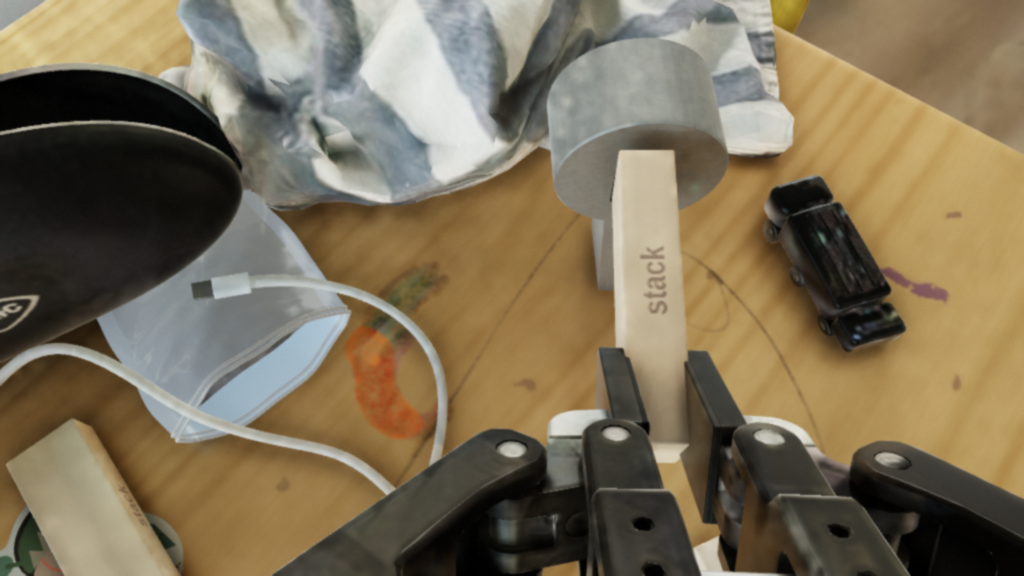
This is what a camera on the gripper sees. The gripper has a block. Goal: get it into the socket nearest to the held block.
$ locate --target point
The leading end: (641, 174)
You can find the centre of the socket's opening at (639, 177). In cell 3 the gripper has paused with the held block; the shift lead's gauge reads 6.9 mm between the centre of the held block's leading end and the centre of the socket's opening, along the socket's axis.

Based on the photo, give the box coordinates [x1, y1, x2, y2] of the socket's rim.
[609, 150, 673, 202]

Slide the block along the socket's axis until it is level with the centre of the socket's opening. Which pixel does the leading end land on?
(638, 153)

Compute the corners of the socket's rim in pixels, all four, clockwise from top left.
(619, 153), (673, 150), (658, 199), (609, 202)

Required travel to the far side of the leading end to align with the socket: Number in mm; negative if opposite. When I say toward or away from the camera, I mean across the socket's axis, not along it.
12.2

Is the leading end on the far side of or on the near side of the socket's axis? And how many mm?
Near side, 12.2 mm

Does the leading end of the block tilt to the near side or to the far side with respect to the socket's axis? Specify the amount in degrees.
Near side, 1°

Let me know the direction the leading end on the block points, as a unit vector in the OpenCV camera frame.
[0.03, -0.92, 0.39]

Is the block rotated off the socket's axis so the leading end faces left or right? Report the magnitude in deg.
Right, 5°

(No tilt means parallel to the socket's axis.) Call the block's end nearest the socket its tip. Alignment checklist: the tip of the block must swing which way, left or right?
left

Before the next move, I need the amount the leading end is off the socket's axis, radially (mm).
12.2 mm

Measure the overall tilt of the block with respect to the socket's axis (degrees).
5°
